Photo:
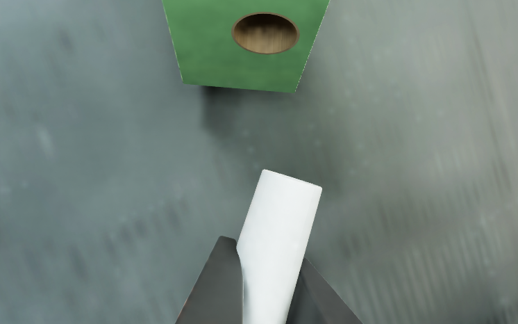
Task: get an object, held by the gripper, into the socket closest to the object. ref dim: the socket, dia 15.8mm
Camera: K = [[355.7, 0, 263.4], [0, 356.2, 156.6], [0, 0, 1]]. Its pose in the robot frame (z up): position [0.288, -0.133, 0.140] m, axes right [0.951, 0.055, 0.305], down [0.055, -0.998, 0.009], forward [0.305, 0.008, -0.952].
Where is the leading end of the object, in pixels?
(292,178)

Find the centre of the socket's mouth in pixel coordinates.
(265,35)

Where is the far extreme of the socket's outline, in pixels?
(266,53)

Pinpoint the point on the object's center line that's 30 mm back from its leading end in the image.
(252,309)

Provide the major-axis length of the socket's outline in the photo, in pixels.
63 px

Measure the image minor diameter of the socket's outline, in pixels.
39 px

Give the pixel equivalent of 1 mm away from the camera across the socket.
2.5

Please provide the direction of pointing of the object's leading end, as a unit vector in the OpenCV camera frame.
[0.30, -0.95, 0.01]

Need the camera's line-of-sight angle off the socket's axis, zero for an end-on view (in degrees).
54 degrees

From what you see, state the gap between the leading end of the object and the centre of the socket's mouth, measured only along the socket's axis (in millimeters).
36.2 mm

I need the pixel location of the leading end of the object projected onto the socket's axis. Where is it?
(258,176)

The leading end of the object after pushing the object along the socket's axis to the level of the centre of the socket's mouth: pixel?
(295,36)

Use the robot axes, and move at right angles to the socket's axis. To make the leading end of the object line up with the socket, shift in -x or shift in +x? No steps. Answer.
-x

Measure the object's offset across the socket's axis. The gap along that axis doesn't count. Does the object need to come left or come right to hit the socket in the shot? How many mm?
Left, 7.5 mm

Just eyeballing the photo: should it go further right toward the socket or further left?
It should go further left.

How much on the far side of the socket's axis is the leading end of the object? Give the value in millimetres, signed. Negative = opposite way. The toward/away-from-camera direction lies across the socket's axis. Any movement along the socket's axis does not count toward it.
0.5

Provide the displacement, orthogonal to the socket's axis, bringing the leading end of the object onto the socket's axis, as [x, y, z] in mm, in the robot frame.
[-7.2, 0.0, -2.1]

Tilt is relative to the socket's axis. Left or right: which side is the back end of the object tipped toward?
Left

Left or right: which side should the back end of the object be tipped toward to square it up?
Right

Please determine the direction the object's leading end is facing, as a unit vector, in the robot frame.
[0.23, 0.97, 0.07]

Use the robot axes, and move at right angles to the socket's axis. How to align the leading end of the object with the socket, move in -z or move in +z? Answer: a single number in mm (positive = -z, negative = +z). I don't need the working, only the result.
2.1

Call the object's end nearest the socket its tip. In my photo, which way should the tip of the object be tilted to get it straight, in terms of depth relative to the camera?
Away from the camera

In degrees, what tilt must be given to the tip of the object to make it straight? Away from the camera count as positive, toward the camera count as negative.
+16°
